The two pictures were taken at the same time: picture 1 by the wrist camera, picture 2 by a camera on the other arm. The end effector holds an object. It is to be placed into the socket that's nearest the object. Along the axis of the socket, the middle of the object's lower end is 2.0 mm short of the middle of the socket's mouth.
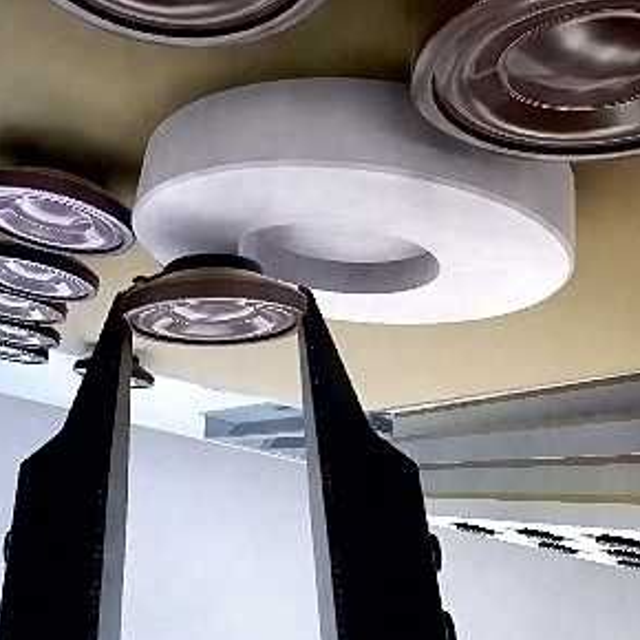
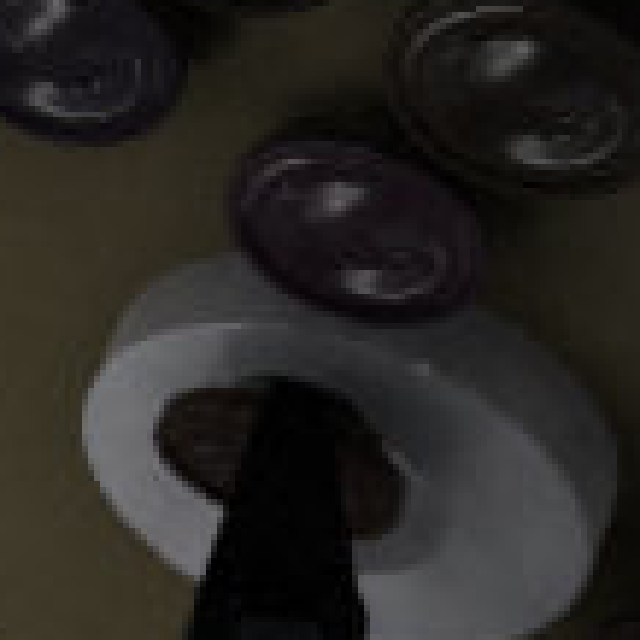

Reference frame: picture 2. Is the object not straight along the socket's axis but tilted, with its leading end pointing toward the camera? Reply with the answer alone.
Yes
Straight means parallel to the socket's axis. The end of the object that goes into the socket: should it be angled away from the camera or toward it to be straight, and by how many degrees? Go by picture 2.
Away from the camera, 10°
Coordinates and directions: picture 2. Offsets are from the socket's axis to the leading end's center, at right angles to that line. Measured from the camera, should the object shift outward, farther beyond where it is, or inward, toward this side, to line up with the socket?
Outward
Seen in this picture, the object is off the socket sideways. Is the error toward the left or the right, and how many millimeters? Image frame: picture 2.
Toward the left, 7.4 mm
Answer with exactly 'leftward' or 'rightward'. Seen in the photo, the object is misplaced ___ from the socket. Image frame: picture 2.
leftward
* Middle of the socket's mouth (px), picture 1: (335, 262)
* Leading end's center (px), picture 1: (212, 268)
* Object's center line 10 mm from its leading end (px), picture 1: (213, 322)
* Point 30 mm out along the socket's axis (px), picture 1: (314, 444)
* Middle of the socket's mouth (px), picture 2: (328, 498)
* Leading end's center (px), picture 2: (303, 408)
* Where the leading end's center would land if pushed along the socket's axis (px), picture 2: (308, 396)
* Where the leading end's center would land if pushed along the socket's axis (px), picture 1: (214, 257)
